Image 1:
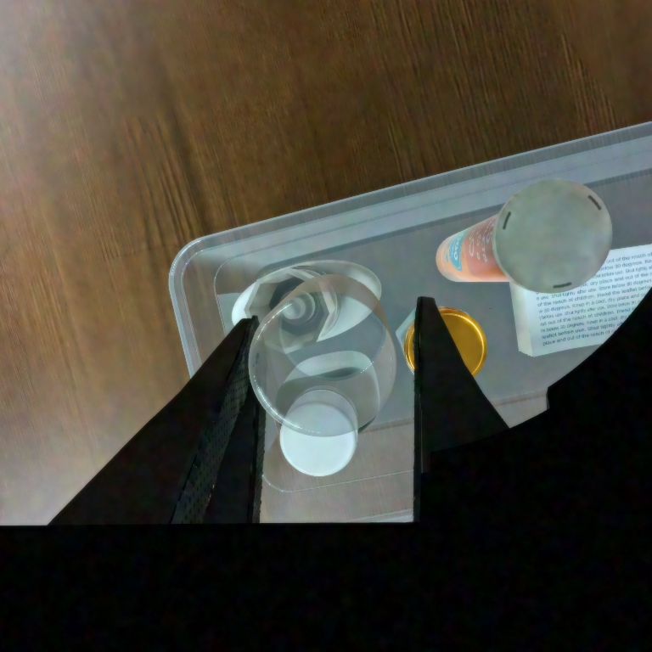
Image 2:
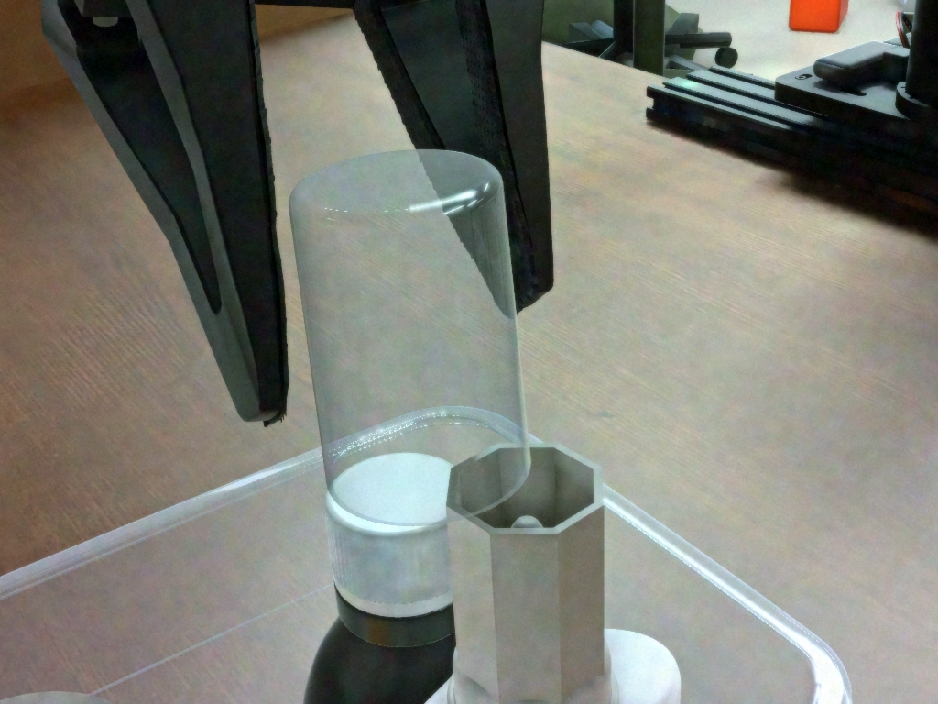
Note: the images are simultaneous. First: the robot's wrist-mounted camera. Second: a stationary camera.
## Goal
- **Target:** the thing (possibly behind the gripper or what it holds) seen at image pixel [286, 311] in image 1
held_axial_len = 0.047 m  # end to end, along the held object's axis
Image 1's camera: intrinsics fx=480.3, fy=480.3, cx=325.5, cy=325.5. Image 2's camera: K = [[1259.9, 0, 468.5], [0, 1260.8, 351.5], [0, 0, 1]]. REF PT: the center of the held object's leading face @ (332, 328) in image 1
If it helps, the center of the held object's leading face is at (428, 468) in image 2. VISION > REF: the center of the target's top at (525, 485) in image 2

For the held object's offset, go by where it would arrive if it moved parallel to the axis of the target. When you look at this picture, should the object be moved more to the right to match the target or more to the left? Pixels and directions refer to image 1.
left
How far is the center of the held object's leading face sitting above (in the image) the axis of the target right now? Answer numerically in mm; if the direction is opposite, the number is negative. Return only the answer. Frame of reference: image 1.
-4.6
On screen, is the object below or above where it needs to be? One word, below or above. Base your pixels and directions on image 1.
below
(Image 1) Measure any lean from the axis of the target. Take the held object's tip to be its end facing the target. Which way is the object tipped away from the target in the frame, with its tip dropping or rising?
rising
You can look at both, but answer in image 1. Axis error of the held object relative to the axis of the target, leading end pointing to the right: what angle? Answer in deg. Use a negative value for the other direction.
-1
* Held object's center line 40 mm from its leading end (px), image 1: (323, 360)
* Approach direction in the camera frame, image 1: [0.07, -0.09, 0.99]
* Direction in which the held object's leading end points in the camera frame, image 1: [0.06, -0.16, 0.99]
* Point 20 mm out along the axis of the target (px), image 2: (521, 375)
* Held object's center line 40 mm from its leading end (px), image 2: (400, 224)
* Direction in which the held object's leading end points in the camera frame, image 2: [0.09, 0.90, 0.44]
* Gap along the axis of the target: 4.6 mm
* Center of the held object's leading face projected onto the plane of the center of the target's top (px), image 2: (430, 493)
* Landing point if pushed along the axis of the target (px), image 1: (332, 326)
